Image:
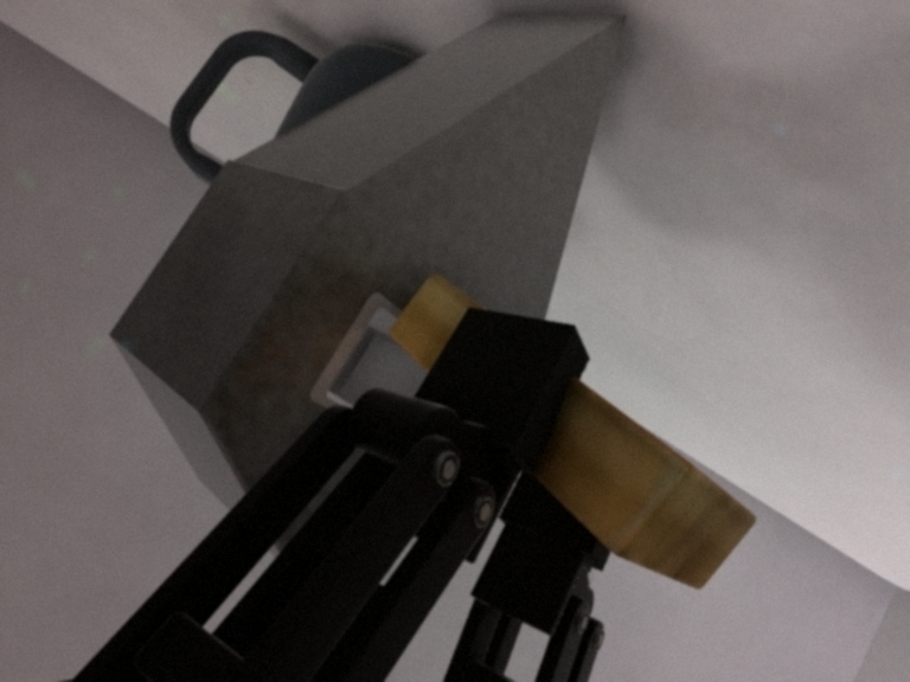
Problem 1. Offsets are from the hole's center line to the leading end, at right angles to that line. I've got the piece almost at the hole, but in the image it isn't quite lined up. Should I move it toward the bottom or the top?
bottom

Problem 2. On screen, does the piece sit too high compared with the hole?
Yes

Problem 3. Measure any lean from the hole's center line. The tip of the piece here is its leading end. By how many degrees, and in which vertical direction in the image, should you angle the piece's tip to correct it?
12° down

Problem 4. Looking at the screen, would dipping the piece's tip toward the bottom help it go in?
Yes

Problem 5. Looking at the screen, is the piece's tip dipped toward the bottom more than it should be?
No

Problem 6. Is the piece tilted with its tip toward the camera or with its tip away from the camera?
It's tilted 5° with its tip away from the camera.

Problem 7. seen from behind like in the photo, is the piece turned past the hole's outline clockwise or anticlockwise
anticlockwise

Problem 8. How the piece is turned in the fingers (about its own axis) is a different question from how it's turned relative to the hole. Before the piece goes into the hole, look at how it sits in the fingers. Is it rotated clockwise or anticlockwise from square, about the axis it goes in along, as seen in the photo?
It's rotated anticlockwise from square.

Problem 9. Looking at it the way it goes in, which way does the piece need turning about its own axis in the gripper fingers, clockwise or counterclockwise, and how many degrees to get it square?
16° clockwise

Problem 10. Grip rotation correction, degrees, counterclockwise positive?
-16°
